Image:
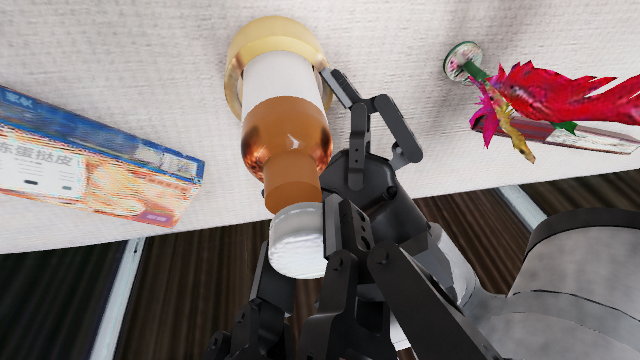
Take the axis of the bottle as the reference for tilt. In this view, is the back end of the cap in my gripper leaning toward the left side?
Yes
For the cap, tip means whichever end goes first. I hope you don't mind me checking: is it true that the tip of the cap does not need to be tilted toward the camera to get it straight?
No
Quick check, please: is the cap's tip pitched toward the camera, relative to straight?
No
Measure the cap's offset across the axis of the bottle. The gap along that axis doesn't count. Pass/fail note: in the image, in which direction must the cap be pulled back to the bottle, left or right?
Left
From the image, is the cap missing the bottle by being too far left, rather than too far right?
No
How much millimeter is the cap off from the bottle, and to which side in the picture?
5.4 mm to the right
